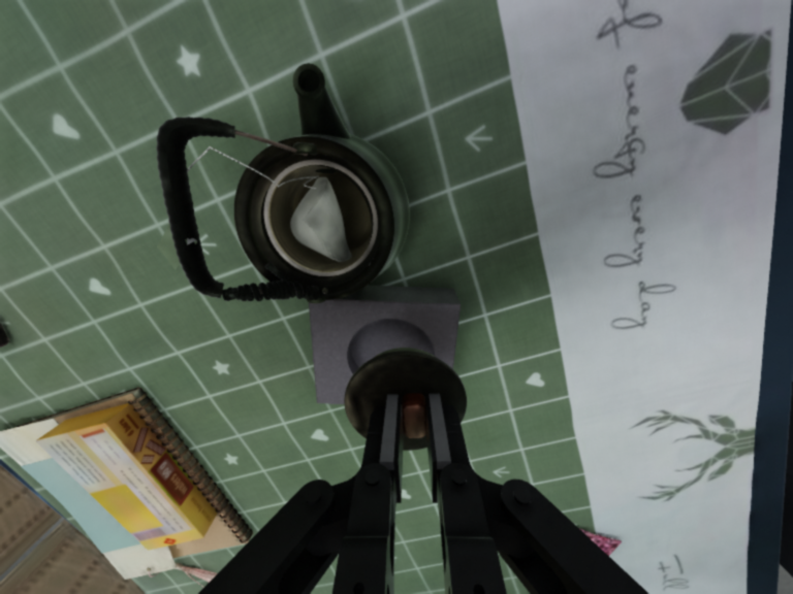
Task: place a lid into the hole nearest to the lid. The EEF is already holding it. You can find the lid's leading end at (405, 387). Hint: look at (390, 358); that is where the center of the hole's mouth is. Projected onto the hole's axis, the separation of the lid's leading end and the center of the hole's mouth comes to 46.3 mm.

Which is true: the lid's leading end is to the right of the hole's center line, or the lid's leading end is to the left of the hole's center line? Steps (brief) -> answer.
Leading end at (405, 387), hole at (390, 358)
Gap along the axis ≈ 46.3 mm
Pushed straight in, it lands at (405, 342)
Its miss has a component of 13.6 px to the right
Scale that way ≈ 1.48 px/mm
Offset = 13.6 / 1.48 = 9.2 mm
Final answer: right
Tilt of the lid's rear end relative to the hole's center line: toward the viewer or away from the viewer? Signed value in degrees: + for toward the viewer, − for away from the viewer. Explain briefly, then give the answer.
Leading end at (405, 387)
20 mm back along its center line: (405, 415)
If it were straight, that would be at (404, 415)
The difference has a component of 0.8 px away from the viewer
At about 1.7 px/mm, that's 0.8 / 1.7 = 0.5 mm
Its rear end leans asin(0.5 / 20) = 1° that way, so its leading end points toward the viewer
Final answer: -1
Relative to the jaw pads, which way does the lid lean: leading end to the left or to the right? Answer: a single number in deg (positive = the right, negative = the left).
-1
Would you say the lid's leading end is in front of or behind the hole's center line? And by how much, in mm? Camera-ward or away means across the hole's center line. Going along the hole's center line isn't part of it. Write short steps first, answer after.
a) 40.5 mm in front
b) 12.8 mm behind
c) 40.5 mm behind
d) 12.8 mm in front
Leading end at (405, 387), hole at (390, 358)
Gap along the axis ≈ 46.3 mm
Pushed straight in, it lands at (405, 342)
Its miss has a component of 16.4 px toward the viewer
Scale that way ≈ 1.28 px/mm
Offset = 16.4 / 1.28 = 12.8 mm
Final answer: d
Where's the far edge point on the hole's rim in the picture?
(389, 394)
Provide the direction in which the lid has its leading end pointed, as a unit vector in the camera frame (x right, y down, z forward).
[0.02, -0.38, 0.92]
